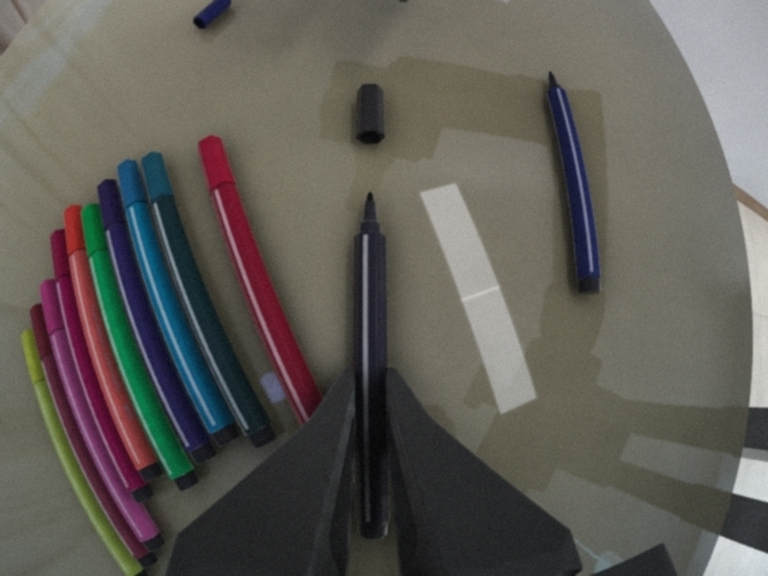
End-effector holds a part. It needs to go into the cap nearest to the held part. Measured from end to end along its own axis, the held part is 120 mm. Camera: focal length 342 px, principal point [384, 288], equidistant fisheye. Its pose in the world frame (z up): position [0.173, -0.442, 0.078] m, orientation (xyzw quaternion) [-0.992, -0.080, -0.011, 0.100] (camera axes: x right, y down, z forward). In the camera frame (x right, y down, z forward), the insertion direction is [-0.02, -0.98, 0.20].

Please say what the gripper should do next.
It's lined up and straight, so push it straight in.
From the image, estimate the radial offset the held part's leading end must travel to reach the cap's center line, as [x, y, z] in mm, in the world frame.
[0.3, 0.1, -0.8]
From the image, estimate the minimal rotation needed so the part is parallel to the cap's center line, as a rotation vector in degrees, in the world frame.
[2, 0, 1]
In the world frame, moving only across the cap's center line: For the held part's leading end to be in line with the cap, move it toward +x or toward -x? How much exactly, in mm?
0.3 mm +x
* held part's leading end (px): [370, 191]
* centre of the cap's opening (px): [370, 137]
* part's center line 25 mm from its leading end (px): [369, 256]
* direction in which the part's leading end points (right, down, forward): [-0.01, -0.97, 0.22]
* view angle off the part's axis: 60.9°
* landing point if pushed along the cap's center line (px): [369, 136]
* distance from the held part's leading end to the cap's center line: 0.8 mm
